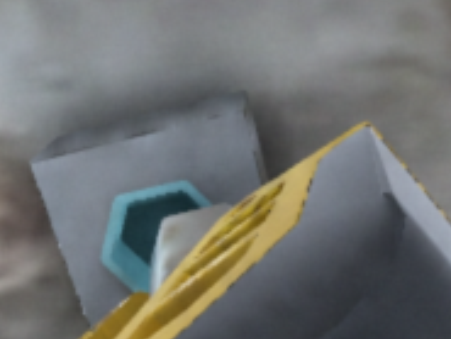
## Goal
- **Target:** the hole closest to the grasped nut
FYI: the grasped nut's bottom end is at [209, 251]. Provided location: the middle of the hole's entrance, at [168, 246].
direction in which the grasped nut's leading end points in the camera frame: [-0.10, -0.58, 0.81]
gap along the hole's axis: 5.2 mm
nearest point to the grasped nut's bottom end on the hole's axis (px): [163, 260]
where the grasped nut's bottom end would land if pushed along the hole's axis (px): [211, 237]
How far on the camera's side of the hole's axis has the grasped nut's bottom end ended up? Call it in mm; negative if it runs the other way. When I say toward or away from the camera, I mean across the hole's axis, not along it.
3.5
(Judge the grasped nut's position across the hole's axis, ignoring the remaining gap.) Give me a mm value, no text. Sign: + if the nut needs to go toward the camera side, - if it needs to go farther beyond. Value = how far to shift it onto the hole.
-3.5
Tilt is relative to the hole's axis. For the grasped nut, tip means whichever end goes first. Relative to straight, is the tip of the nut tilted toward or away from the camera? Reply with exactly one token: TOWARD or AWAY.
TOWARD
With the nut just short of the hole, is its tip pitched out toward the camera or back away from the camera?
Out toward the camera
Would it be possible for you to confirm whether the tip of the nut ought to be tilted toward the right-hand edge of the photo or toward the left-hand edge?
It ought to be tilted toward the right-hand edge.
